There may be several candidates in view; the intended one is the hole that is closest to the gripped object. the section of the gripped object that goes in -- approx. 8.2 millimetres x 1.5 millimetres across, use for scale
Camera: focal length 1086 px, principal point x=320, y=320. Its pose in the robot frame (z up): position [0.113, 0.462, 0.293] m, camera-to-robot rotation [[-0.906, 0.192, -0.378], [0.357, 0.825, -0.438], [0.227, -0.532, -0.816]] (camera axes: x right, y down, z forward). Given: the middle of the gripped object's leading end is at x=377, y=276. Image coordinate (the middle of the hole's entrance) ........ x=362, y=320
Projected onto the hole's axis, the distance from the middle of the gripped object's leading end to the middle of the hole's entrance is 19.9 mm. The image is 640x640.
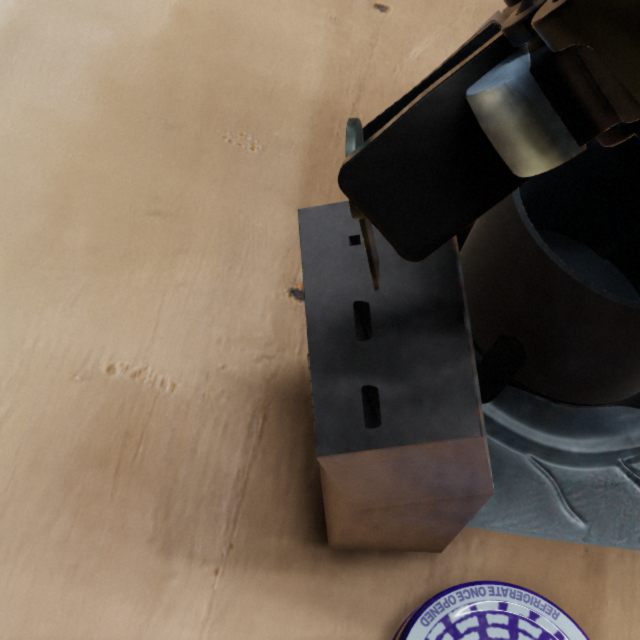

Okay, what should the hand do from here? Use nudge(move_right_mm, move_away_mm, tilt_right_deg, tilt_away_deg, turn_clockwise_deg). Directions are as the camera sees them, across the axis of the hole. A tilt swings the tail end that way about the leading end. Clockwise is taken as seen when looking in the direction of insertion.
nudge(-6.7, 0.4, -4, 1, -6)
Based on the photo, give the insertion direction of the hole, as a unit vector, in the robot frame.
[-0.44, 0.00, -0.90]
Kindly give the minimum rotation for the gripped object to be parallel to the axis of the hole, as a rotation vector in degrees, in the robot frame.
[1, 4, 0]
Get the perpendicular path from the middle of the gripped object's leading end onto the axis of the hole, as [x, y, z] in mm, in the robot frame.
[5.9, -0.8, -2.9]
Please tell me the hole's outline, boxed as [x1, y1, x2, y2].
[353, 300, 372, 341]
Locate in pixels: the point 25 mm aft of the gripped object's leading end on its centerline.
x=366, y=221
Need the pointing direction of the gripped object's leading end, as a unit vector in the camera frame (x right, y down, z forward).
[0.13, 0.40, 0.91]
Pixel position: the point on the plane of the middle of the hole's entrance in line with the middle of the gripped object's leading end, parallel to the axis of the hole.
x=389, y=312
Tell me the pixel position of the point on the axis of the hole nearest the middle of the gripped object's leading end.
x=348, y=285
